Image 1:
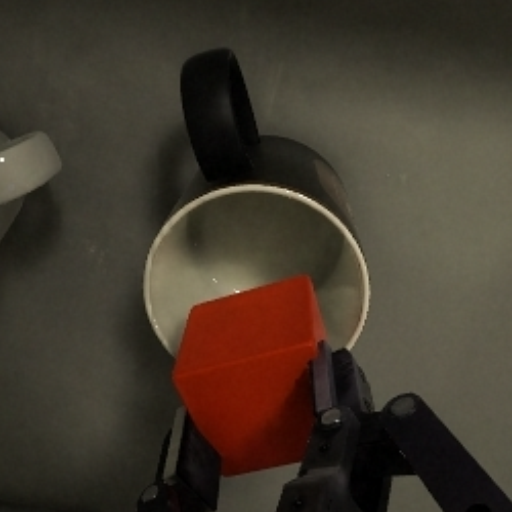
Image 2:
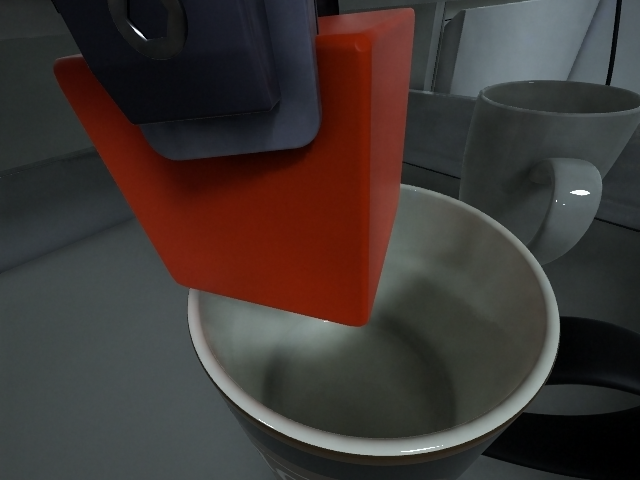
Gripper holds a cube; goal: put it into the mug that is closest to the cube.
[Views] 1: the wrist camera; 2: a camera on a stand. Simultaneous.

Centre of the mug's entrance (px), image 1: (254, 301)
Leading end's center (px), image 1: (267, 341)
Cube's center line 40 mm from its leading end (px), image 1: (264, 400)
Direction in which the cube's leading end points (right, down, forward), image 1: [0.04, -0.62, 0.79]
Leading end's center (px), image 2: (299, 240)
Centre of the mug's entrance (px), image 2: (359, 256)
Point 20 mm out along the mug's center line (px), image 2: (361, 192)
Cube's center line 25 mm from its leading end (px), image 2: (284, 158)
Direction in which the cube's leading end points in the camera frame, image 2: [0.10, 0.77, 0.63]
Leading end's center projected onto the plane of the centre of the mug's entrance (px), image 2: (299, 245)
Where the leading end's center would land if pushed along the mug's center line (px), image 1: (267, 339)
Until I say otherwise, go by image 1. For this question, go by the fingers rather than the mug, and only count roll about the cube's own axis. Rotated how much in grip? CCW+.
-14°
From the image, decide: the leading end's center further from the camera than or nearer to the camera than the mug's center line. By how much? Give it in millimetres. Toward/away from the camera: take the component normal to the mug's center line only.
Further, 16.3 mm
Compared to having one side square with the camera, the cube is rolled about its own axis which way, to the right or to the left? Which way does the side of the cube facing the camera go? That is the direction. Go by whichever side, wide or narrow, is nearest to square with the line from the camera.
Left
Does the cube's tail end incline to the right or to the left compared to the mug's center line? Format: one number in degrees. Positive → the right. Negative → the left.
+2
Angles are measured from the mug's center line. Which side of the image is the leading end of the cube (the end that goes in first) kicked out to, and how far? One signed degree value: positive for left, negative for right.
2°
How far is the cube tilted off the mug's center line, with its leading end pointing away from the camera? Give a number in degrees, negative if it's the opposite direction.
-1
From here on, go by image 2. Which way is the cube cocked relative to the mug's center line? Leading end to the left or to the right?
Right
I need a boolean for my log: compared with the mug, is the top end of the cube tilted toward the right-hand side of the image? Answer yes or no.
no
